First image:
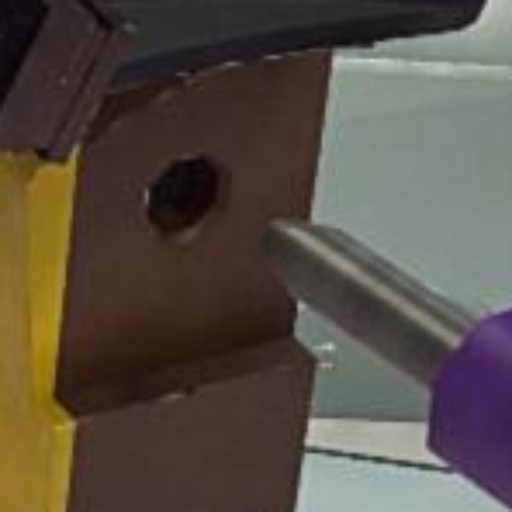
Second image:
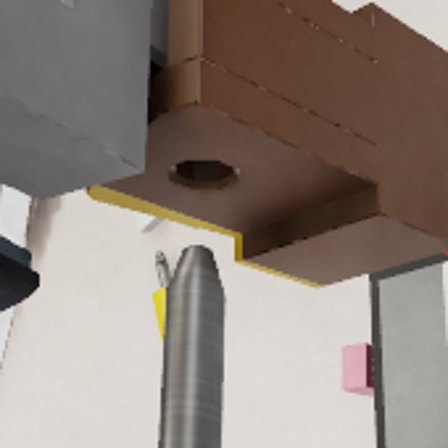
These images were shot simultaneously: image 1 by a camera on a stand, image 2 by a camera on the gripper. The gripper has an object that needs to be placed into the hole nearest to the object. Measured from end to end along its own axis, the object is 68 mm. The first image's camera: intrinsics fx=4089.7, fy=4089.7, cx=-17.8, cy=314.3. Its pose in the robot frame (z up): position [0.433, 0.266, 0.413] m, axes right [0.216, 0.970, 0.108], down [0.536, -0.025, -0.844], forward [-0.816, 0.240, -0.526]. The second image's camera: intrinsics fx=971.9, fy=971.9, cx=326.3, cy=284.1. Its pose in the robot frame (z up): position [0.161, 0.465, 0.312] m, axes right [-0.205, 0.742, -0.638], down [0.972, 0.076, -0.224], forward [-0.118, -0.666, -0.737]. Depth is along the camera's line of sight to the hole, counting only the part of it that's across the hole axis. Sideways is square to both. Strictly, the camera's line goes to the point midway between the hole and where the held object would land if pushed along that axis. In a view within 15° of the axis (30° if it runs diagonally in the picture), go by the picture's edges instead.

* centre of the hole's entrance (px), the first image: (186, 199)
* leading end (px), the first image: (276, 235)
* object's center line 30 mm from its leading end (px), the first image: (499, 388)
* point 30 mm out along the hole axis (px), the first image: (375, 376)
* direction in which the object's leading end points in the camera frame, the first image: [-0.55, -0.43, 0.72]
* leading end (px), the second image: (197, 250)
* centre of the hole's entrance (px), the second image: (203, 174)
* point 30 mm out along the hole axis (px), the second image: (199, 409)
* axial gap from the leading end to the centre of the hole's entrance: 11.2 mm
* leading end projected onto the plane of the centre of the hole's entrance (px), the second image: (199, 164)
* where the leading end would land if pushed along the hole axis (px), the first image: (207, 172)

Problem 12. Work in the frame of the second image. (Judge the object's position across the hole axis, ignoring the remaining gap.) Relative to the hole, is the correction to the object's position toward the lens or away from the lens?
Away from the lens

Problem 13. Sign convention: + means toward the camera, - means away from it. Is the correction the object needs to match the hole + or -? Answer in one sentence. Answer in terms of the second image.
The correction is -.

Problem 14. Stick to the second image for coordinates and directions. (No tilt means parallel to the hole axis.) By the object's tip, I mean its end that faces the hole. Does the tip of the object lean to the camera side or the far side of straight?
It leans to the far side, by 6°.

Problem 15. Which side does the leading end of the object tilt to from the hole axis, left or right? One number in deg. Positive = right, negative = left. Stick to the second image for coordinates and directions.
1
